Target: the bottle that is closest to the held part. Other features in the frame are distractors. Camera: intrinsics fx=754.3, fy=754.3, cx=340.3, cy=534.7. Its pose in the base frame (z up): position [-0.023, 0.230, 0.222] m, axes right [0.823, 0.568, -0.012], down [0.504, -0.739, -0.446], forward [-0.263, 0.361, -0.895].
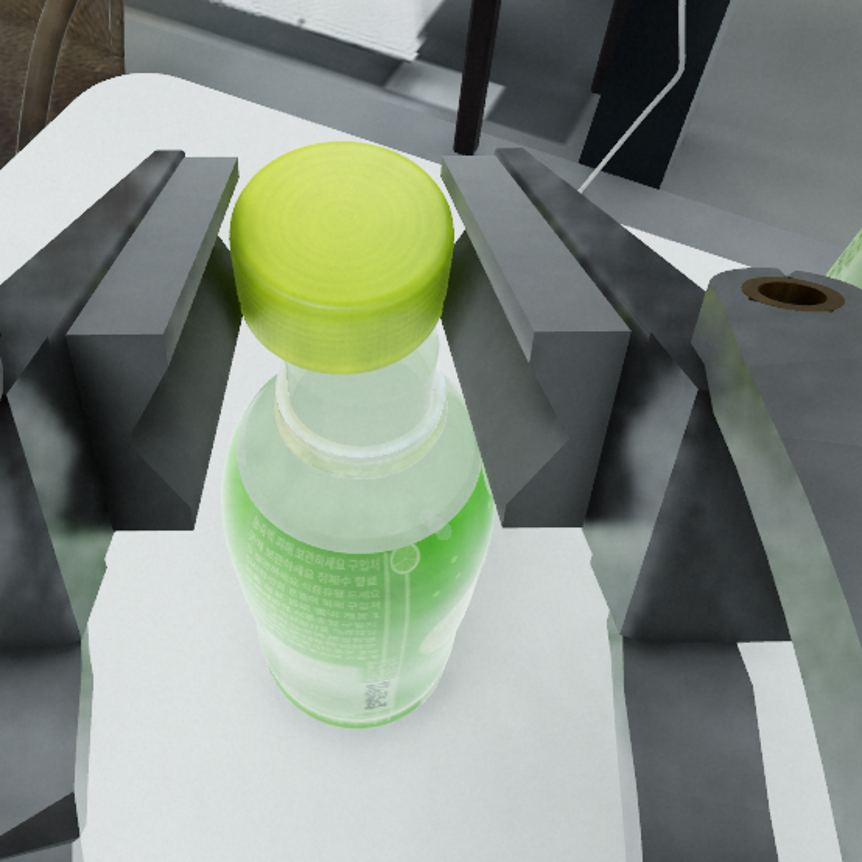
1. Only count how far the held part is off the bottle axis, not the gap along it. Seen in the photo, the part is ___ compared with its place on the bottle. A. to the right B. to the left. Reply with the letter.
B
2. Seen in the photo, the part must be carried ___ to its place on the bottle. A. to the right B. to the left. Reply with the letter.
A
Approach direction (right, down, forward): [0.01, 0.45, 0.89]
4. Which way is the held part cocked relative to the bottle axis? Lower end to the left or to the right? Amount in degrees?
0°
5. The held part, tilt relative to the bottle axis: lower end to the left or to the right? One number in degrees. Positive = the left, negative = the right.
0
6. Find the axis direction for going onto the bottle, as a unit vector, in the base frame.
[0.00, 0.00, -1.00]
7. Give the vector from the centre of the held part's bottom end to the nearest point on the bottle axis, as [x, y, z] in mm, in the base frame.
[1.5, 3.1, 0.0]
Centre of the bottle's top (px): (361, 342)
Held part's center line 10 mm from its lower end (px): (341, 235)
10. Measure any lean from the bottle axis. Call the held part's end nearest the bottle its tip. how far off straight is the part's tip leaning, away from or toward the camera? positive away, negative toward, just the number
+5°
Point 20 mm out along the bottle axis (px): (363, 246)
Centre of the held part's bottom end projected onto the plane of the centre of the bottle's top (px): (342, 350)
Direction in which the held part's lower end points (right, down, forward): [0.00, 0.36, 0.93]
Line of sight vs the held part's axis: 40°
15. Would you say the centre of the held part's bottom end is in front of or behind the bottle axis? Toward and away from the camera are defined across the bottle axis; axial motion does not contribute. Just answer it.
In front
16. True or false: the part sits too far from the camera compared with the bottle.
False
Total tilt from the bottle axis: 5°
